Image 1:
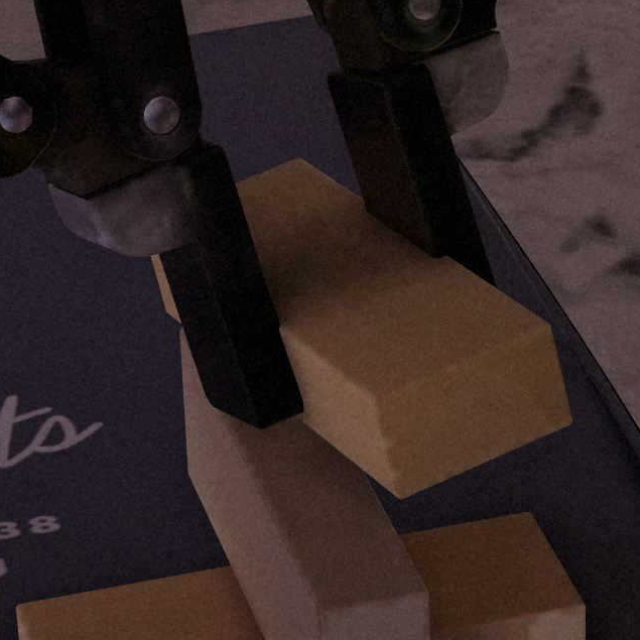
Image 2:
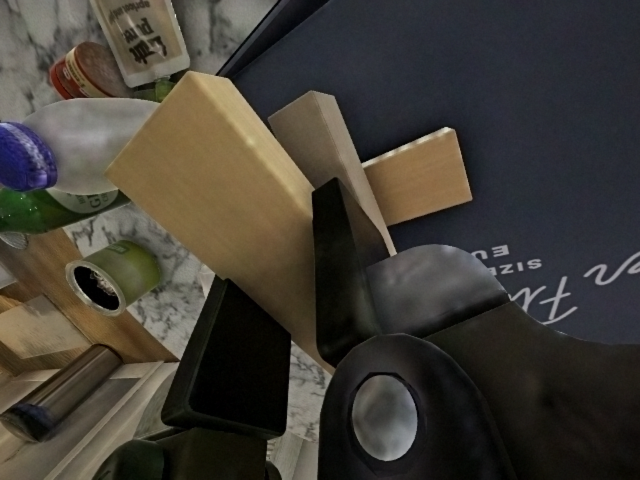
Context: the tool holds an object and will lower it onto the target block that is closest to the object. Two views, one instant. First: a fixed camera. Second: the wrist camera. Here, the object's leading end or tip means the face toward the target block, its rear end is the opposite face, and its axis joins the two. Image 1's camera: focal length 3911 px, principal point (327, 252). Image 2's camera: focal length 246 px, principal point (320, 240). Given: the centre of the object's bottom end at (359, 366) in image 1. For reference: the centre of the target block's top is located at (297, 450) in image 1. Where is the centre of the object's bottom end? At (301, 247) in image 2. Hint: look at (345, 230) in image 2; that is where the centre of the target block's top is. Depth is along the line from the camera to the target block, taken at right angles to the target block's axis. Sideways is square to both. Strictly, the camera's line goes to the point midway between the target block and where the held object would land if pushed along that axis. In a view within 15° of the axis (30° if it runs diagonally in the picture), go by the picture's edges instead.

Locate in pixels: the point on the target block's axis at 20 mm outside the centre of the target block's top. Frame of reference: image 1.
(291, 323)
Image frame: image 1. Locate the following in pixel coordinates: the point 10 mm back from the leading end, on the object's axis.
(342, 300)
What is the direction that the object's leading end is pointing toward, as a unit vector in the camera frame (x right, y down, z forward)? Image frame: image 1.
[0.23, 0.88, 0.42]
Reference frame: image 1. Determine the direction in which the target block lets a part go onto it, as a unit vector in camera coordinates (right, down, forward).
[0.03, 0.87, 0.49]
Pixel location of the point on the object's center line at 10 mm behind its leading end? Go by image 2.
(296, 269)
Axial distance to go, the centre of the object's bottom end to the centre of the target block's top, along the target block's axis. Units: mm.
14 mm
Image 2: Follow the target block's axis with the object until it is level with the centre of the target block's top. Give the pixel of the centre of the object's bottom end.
(316, 225)
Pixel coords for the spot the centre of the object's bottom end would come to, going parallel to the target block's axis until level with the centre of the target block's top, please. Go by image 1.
(362, 457)
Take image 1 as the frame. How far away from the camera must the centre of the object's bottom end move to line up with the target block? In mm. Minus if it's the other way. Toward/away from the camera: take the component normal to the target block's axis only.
+2
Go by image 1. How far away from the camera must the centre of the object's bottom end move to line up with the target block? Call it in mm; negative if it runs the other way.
+2
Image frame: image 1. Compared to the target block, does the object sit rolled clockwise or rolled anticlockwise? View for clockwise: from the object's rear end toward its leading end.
anticlockwise
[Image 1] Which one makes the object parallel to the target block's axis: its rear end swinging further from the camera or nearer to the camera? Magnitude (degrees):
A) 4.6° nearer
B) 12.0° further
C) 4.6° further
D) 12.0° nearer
A
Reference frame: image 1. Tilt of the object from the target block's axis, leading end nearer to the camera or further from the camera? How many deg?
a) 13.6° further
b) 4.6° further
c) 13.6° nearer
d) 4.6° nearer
d
